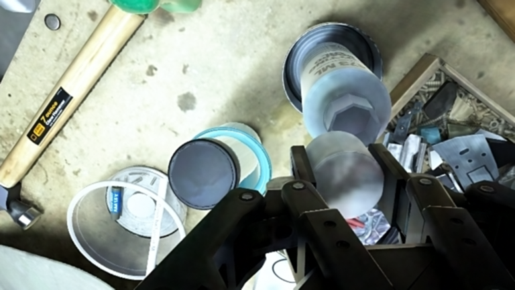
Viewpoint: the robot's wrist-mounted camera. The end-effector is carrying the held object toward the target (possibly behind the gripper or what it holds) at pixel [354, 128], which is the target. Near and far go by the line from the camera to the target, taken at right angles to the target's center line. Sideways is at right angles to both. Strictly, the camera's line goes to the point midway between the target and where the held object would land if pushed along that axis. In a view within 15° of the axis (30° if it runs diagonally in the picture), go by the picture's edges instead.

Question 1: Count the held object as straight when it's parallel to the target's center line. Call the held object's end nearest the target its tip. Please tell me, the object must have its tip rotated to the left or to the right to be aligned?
To the right.
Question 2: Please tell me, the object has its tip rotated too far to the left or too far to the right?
Too far to the left.
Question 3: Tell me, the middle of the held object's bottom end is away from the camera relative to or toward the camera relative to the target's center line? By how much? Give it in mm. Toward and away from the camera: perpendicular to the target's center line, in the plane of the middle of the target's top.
away, 6.4 mm
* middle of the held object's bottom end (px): (334, 162)
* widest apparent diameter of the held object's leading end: 68 px
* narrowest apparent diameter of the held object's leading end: 60 px
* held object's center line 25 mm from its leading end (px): (346, 186)
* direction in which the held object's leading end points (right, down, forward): [0.00, -0.37, 0.93]
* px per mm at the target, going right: 2.0
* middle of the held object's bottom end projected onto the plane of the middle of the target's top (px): (330, 148)
